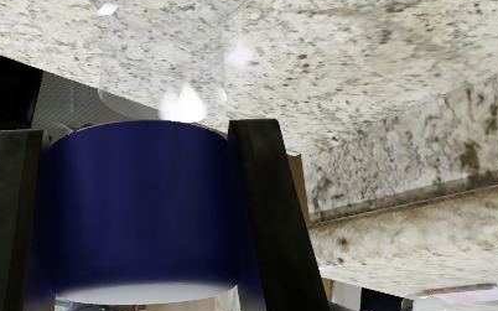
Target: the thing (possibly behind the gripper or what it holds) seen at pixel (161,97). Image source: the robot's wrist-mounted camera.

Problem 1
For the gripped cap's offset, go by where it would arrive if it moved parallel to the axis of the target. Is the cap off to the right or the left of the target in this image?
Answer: The left
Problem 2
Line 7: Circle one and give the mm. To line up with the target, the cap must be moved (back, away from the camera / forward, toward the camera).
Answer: Back, away from the camera, 6.2 mm
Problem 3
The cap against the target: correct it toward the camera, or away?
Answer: away
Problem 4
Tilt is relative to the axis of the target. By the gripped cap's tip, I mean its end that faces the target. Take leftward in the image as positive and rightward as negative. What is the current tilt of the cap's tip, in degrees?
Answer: 8°
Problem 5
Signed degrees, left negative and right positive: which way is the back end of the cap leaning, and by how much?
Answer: +8°
